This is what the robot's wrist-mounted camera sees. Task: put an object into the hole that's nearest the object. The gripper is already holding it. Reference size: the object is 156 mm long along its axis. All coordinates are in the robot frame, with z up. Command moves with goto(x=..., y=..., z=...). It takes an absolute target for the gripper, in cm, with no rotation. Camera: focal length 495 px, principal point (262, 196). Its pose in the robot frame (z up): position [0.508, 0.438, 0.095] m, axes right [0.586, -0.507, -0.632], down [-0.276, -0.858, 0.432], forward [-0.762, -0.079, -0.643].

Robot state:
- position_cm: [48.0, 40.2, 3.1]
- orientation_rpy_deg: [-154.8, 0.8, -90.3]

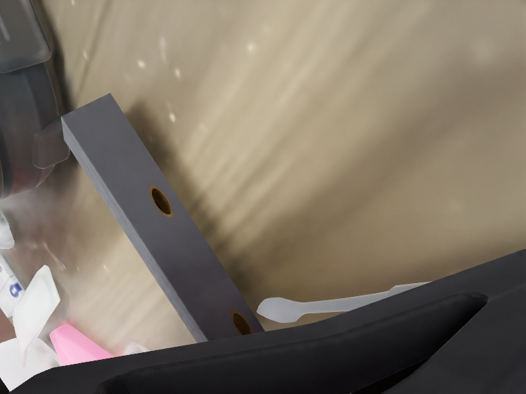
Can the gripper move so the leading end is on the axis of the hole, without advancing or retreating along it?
goto(x=48.0, y=39.6, z=3.1)
